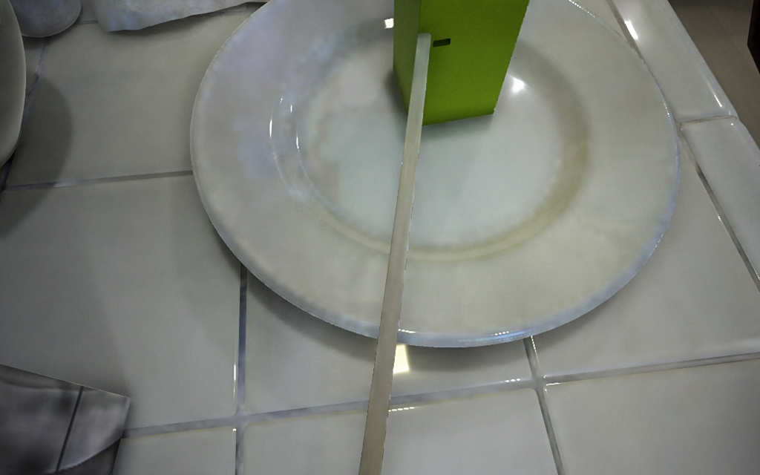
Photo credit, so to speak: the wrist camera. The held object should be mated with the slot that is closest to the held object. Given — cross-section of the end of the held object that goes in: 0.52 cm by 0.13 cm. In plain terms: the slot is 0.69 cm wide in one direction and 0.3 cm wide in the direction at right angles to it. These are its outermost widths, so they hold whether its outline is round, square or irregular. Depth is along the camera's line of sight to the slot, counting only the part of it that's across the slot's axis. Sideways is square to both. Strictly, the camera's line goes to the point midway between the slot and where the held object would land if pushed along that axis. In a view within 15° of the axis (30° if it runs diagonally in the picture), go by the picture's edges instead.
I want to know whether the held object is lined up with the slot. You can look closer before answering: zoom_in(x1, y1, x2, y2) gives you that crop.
zoom_in(370, 0, 470, 100)
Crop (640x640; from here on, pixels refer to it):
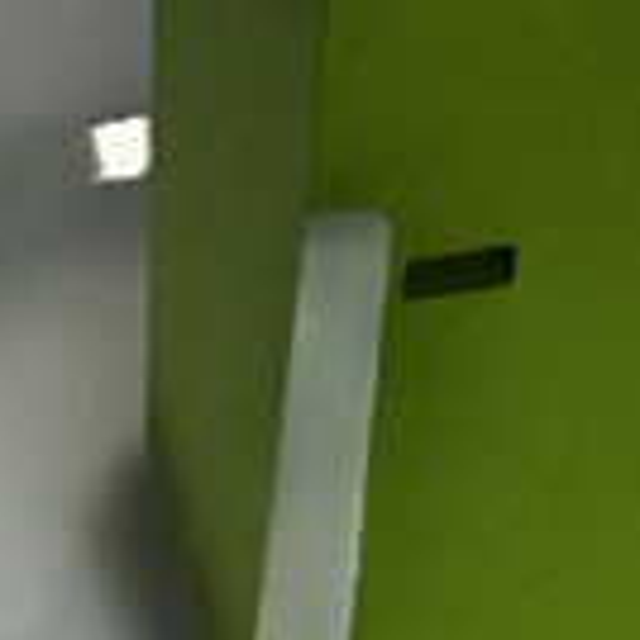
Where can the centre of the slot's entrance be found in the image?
(459, 273)
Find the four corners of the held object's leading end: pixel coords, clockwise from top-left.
(307, 210), (392, 212), (391, 230), (307, 229)
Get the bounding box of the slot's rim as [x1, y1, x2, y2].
[400, 243, 519, 302]
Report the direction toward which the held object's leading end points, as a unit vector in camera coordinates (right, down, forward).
[0.13, -0.89, 0.44]
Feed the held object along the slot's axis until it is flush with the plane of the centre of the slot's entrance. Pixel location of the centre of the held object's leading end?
(343, 205)
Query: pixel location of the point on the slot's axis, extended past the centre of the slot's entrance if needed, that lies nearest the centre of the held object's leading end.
(465, 288)
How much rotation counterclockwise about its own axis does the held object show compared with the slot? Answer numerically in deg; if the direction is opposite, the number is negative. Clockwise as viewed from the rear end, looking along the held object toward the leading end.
4
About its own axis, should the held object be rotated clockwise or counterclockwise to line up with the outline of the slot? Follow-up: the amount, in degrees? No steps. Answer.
Clockwise, 4°
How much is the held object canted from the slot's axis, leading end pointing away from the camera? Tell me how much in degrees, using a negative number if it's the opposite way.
8
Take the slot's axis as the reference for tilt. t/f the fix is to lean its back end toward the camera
false
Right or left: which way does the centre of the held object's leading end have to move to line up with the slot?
Right
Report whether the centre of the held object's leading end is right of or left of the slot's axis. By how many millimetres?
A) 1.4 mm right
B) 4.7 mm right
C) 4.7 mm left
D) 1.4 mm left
C
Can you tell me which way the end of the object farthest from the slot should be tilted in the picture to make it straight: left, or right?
Right
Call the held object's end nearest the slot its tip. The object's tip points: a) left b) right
b
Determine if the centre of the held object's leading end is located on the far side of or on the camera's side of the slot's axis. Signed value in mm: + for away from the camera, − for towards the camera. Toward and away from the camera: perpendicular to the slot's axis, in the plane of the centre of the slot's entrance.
-8.4
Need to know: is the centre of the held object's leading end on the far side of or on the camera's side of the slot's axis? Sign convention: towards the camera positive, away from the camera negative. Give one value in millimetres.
8.4
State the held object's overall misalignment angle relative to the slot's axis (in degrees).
19°
